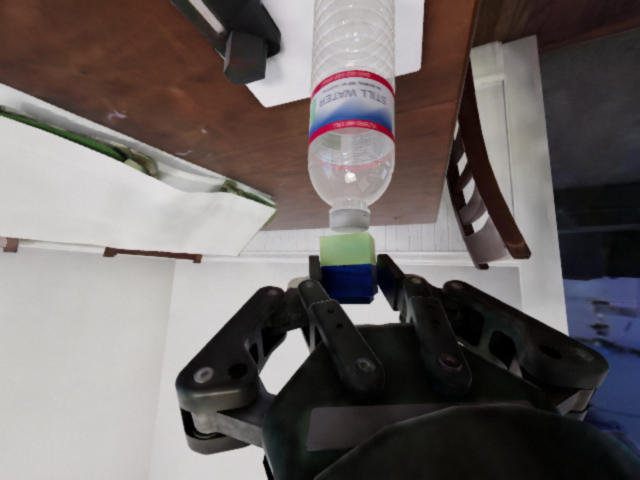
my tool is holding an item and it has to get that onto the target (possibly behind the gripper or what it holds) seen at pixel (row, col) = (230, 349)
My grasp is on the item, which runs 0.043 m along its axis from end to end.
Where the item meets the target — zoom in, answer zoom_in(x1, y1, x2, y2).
zoom_in(280, 210, 420, 350)
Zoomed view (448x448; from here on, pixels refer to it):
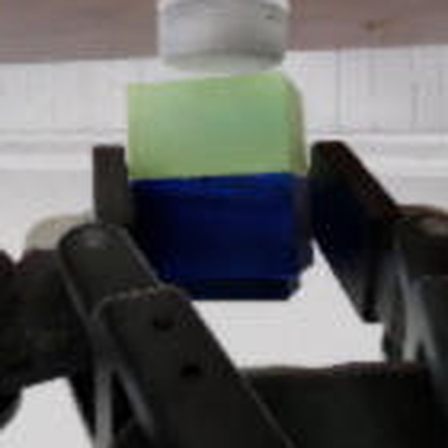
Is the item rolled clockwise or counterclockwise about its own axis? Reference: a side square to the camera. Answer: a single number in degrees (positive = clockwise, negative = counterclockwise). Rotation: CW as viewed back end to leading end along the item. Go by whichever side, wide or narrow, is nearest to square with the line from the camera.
-11.6
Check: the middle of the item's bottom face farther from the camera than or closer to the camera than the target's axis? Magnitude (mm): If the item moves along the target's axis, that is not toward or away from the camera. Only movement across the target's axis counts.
Unclear from this view: probably between 12 mm closer and 4 mm farther. I'd look again from closer, or from another side.
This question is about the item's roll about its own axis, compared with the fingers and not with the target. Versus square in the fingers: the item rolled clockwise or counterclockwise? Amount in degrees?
counterclockwise, 22.1°
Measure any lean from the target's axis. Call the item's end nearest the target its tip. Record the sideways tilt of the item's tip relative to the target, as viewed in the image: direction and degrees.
Left, 4.2°
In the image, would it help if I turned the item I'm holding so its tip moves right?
Yes
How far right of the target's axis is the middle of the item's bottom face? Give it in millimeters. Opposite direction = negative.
0
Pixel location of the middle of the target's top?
(221, 64)
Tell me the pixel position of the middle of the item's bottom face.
(219, 89)
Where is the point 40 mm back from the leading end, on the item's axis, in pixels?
(229, 279)
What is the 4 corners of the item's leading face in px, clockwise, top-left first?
(125, 84), (283, 69), (302, 93), (168, 104)
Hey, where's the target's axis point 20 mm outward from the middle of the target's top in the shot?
(219, 154)
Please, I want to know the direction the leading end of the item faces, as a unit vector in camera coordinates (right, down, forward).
[-0.04, -0.99, 0.15]
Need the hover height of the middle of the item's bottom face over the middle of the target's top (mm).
6 mm
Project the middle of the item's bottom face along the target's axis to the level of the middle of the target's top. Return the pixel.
(219, 60)
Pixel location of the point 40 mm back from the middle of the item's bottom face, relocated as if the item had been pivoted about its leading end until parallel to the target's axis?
(215, 279)
